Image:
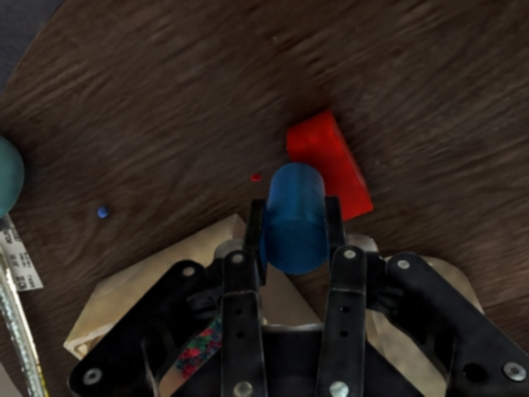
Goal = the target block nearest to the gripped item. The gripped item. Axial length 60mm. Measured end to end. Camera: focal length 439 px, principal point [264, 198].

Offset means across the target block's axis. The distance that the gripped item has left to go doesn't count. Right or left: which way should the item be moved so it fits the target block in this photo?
right
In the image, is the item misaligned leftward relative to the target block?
Yes
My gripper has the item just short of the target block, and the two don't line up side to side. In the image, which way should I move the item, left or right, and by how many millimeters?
Right, 18.9 mm
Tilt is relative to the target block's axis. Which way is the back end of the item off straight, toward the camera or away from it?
Toward the camera, by 4.2°.
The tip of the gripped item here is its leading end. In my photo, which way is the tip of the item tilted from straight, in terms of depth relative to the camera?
Away from the camera
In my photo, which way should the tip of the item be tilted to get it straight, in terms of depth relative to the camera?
Toward the camera
